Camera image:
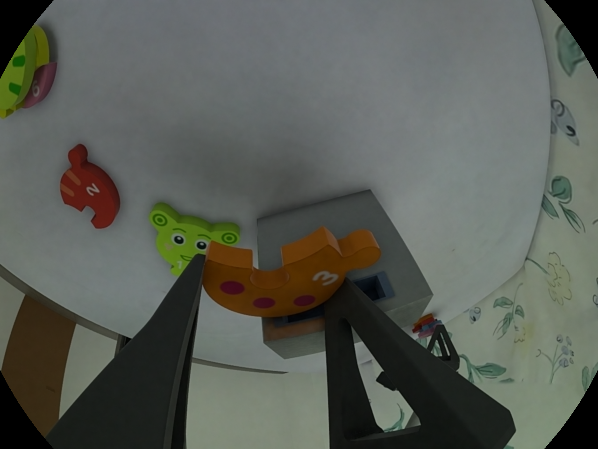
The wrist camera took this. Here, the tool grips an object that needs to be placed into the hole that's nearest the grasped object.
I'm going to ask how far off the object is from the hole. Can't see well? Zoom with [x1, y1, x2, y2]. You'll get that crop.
[150, 139, 460, 449]
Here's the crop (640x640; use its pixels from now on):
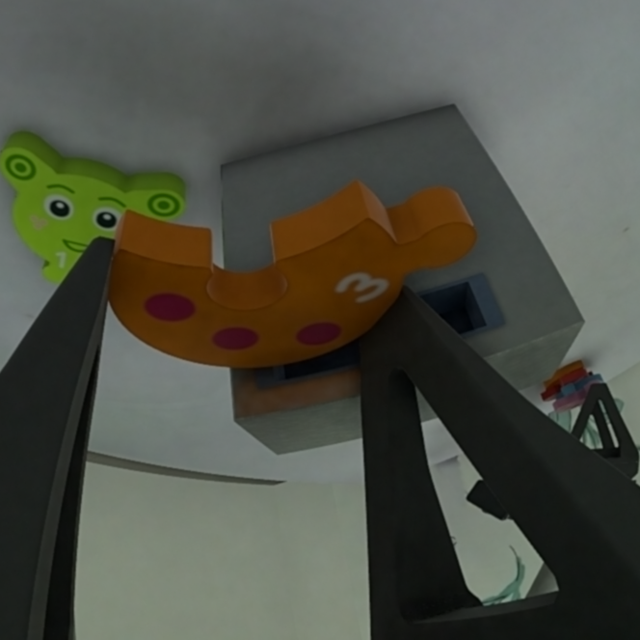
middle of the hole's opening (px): (375, 332)
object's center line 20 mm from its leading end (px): (263, 296)
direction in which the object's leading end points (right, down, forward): [0.24, 0.70, 0.67]
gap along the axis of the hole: 0.22 cm
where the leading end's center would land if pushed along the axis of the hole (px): (295, 349)
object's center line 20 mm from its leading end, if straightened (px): (266, 297)
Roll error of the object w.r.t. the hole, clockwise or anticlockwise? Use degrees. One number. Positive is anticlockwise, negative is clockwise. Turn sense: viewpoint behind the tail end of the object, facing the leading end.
0
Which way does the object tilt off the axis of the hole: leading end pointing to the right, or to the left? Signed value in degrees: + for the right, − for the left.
1
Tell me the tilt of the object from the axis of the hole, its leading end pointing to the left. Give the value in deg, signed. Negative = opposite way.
-1
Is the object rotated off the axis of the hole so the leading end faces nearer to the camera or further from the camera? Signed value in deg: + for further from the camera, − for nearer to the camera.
-1
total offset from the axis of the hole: 1.73 cm
